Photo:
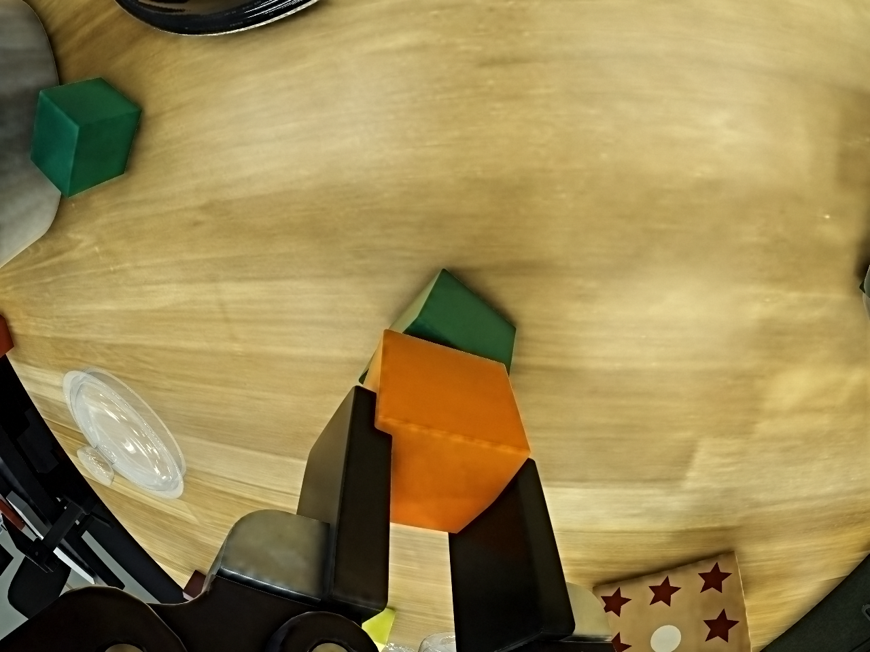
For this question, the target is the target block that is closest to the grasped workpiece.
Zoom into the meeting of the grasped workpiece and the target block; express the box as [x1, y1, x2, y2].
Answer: [220, 250, 570, 600]
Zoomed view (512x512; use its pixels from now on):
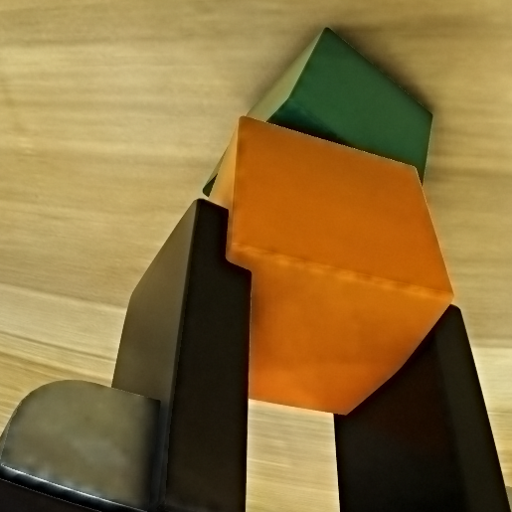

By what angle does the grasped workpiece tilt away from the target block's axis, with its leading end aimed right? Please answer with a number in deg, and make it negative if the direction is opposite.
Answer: -15

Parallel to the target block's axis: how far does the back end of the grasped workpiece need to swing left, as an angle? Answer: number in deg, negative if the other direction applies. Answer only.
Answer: 15

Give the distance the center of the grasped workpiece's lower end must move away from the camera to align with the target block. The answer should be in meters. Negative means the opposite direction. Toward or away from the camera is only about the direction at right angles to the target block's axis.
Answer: 0.0022

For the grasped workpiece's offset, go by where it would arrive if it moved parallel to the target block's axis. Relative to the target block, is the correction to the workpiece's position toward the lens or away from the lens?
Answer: Away from the lens

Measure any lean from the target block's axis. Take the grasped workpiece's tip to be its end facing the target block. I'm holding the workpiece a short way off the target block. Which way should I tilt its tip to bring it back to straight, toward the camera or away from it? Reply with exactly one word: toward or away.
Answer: toward

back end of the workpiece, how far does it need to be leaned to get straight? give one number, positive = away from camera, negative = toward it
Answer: +6°

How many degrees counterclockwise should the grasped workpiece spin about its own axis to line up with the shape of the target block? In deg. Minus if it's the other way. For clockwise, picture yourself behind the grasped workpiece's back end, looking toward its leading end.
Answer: -16

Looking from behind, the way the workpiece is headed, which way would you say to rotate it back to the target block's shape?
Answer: Clockwise.

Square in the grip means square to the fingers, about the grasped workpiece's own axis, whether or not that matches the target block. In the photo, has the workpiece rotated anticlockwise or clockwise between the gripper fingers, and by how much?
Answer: It has rotated 11° anticlockwise between the fingers.

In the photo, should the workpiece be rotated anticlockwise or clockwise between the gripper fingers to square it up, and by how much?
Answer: It should be rotated 11° clockwise between the fingers.

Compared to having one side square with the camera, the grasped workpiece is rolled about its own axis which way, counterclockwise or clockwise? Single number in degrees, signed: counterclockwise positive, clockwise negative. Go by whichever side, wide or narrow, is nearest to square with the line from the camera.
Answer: -23

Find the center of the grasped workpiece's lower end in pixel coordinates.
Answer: (298, 210)

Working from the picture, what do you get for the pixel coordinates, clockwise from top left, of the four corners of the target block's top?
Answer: (288, 97), (423, 204), (319, 281), (198, 193)

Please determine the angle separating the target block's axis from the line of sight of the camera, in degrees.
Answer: 42

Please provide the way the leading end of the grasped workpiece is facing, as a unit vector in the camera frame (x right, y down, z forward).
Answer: [-0.06, -0.52, 0.85]

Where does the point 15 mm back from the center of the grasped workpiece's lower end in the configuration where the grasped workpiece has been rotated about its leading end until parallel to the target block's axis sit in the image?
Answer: (269, 283)

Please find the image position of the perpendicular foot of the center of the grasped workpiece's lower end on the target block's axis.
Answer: (297, 221)

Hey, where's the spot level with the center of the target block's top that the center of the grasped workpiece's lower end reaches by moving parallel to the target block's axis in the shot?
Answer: (306, 188)
